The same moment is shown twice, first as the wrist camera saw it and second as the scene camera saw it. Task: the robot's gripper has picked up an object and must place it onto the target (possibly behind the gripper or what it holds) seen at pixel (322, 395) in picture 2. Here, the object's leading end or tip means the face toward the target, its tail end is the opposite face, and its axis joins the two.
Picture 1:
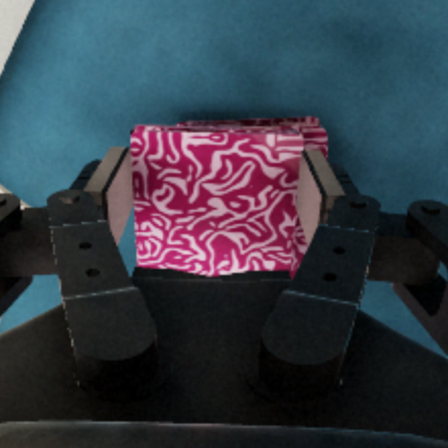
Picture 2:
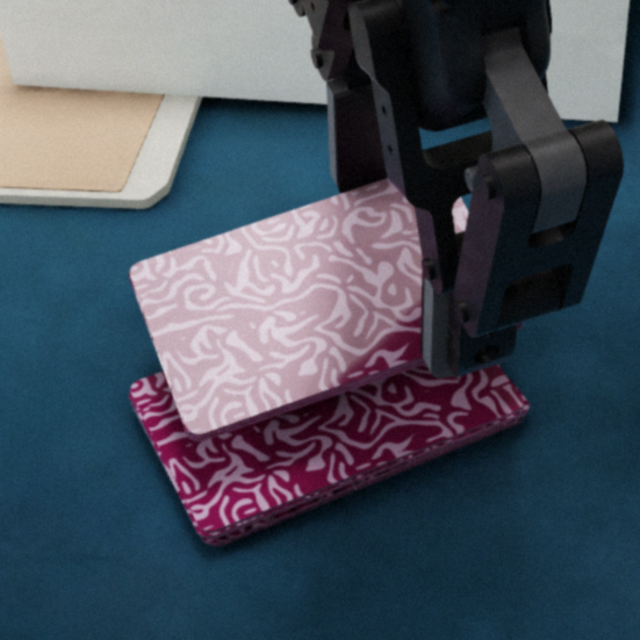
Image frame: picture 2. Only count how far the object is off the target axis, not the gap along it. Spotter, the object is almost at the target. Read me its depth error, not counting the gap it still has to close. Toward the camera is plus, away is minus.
-14.9 mm

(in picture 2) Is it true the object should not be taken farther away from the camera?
Yes

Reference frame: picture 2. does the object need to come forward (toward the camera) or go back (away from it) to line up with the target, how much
forward, 14.9 mm

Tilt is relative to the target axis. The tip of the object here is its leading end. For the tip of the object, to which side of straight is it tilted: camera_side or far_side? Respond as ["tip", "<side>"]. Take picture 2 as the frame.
["tip", "far_side"]

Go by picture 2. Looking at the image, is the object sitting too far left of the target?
No

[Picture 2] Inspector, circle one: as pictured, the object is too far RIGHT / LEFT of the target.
Right

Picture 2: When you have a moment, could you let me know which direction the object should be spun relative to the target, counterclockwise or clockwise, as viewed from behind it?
Counterclockwise
